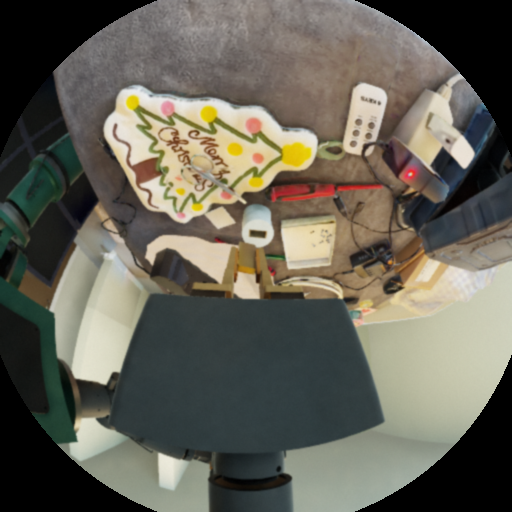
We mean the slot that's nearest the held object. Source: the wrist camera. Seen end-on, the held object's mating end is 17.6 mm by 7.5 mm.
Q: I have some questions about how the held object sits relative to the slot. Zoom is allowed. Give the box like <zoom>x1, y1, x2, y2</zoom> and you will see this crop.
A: <zoom>180, 190, 280, 290</zoom>
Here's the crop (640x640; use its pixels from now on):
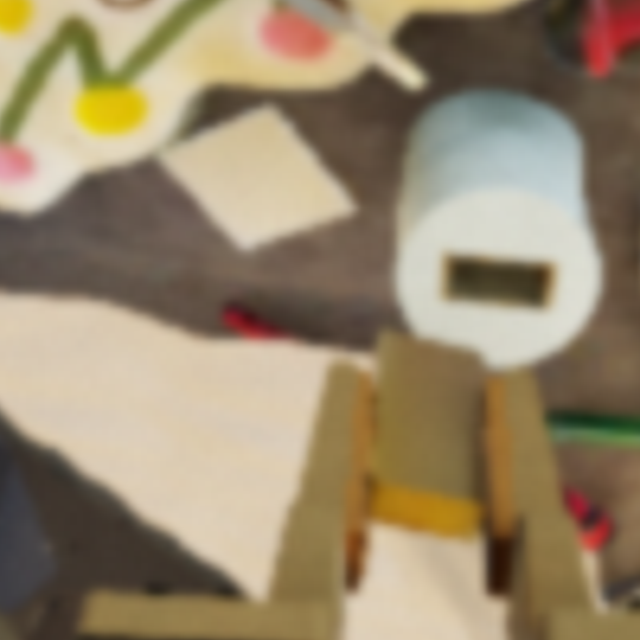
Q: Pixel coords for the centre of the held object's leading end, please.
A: (427, 357)
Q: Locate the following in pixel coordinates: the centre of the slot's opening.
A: (498, 282)
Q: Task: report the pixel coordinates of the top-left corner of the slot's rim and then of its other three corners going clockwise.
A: (450, 256), (552, 265), (544, 307), (445, 298)
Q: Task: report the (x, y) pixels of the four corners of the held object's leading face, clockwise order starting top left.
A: (381, 327), (485, 351), (472, 387), (370, 364)
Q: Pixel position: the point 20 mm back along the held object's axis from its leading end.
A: (428, 427)
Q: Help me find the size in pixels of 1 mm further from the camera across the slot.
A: 4.7
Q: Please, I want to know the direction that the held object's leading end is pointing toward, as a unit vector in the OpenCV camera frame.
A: [-0.05, -0.57, 0.82]
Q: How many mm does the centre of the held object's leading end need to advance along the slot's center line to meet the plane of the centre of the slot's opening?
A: Hard to tell at this size: probably 28 to 52 mm. A closer look would settle it.
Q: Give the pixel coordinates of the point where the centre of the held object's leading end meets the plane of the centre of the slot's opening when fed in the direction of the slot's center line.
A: (428, 265)
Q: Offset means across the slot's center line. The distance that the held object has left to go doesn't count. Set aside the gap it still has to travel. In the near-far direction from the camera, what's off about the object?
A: It's too near the camera.
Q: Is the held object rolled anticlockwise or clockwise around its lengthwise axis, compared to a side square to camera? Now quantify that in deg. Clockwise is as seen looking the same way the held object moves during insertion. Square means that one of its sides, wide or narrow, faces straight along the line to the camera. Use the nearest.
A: 16 degrees clockwise
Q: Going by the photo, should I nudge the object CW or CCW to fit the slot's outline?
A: Nudge it 9° CCW.
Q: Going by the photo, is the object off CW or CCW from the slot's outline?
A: It's off 9° CW.
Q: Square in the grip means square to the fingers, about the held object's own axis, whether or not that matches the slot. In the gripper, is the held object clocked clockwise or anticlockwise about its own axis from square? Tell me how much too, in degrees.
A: 12 degrees clockwise
